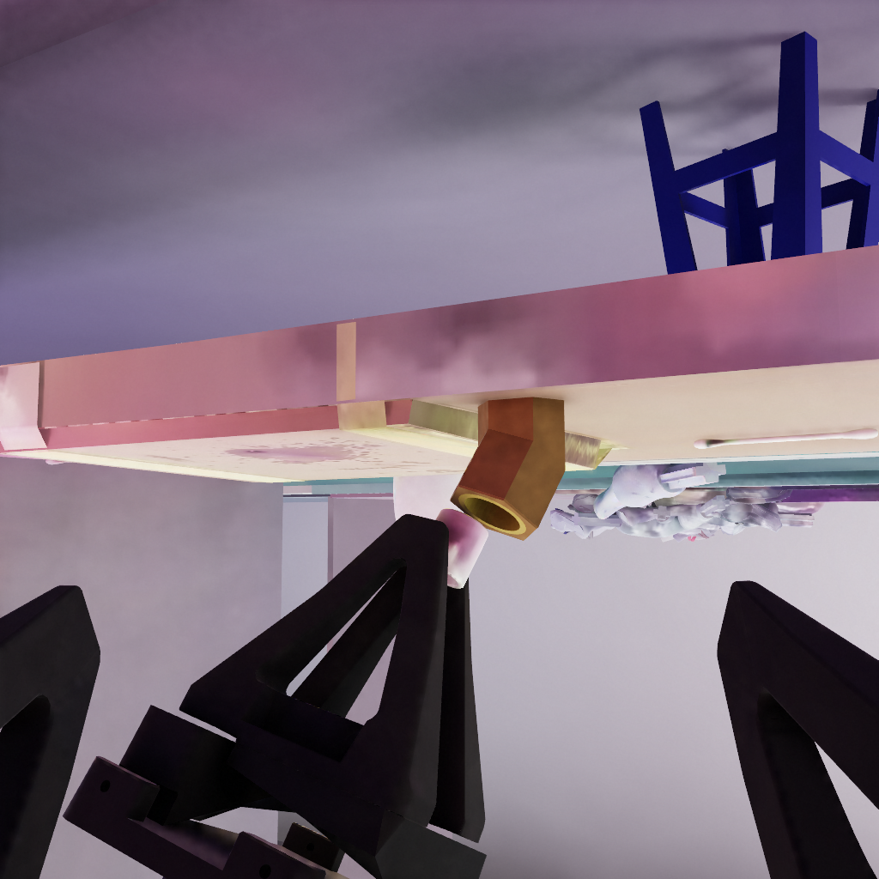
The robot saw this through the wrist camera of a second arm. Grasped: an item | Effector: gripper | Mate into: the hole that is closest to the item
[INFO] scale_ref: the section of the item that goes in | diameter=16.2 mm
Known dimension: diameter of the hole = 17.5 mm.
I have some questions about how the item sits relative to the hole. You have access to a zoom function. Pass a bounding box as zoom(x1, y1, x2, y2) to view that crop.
zoom(370, 470, 540, 640)
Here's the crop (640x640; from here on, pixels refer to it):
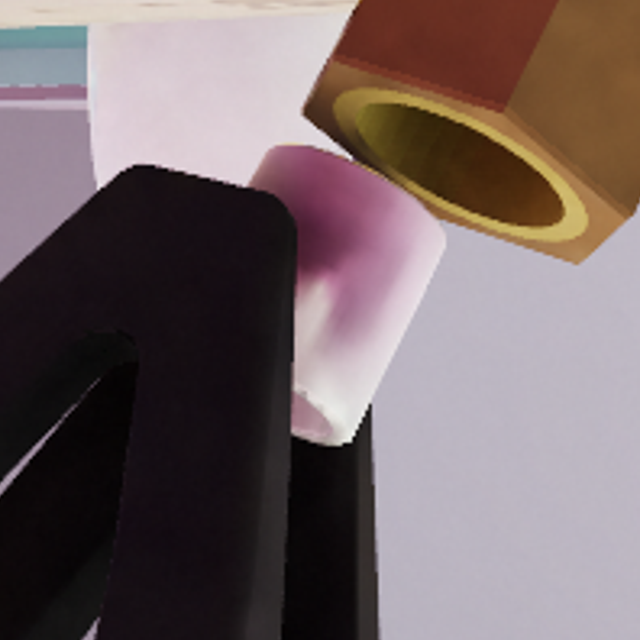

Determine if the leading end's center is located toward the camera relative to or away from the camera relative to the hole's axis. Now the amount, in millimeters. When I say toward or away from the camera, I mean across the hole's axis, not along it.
Away, 7.8 mm

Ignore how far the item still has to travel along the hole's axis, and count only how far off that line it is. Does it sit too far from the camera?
Yes.

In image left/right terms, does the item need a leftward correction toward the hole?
No

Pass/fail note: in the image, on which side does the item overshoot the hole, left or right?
Left

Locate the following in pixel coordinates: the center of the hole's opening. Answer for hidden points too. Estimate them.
[459, 166]

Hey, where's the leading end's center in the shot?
[357, 196]

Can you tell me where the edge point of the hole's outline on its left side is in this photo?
[356, 113]

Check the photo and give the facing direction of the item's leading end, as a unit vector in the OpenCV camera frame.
[0.46, -0.81, 0.37]

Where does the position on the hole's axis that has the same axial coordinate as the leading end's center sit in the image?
[440, 203]

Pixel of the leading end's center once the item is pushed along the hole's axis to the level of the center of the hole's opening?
[375, 160]
